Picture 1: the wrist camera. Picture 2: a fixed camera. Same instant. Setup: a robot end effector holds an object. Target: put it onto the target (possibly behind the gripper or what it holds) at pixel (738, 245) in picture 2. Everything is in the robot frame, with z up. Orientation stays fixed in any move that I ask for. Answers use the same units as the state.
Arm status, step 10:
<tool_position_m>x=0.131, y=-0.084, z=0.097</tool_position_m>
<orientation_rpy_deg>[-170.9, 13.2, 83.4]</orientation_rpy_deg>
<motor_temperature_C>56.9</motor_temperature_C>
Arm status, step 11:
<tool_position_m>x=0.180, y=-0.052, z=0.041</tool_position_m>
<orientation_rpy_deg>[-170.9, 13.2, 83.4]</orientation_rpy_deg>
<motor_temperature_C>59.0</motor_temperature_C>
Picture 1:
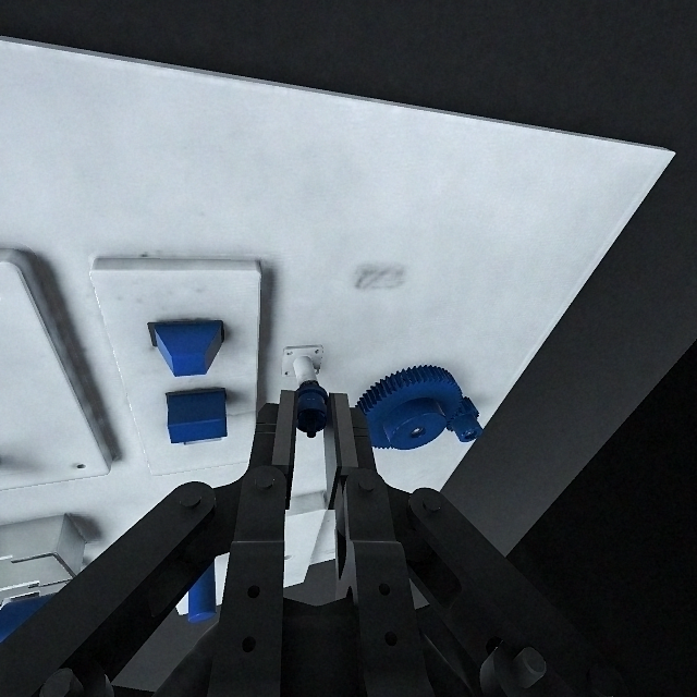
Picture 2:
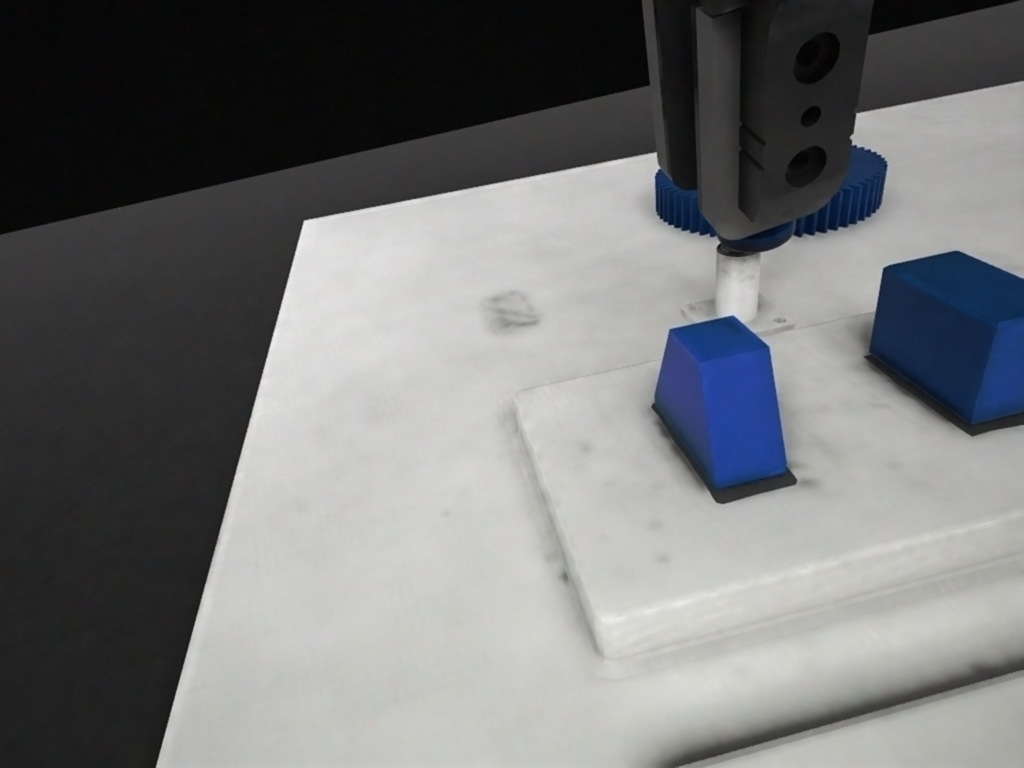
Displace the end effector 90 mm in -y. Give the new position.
x=0.180, y=-0.142, z=0.041
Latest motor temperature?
59.0 C
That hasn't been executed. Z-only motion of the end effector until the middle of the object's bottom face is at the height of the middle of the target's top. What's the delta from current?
x=0.000, y=0.000, z=-0.002
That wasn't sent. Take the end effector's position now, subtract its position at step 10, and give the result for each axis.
x=0.049, y=0.032, z=-0.056
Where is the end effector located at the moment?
x=0.180, y=-0.052, z=0.041
